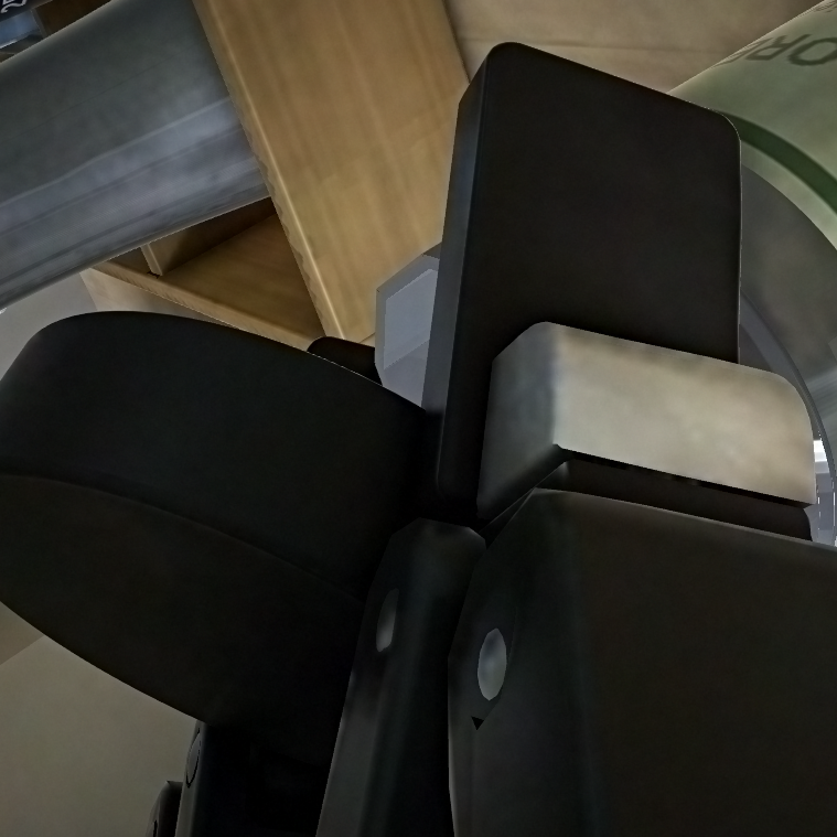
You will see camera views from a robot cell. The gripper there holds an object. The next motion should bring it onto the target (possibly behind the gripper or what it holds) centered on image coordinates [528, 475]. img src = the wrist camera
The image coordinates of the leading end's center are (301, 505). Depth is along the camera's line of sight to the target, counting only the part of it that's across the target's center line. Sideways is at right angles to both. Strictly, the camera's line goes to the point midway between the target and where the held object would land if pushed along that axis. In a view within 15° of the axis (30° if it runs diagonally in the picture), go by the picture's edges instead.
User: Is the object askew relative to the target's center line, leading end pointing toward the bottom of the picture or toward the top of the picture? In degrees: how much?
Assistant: up, 27°
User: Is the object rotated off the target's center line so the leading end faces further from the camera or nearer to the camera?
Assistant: further
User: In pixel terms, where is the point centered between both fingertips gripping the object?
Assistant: (483, 236)
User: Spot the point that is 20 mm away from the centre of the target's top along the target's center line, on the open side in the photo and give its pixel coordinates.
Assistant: (354, 607)
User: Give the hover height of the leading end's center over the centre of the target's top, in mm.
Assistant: 18.9 mm
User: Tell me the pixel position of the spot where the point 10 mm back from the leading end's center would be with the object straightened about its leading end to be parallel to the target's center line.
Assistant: (200, 575)
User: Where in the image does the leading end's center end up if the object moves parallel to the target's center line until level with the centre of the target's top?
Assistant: (471, 387)
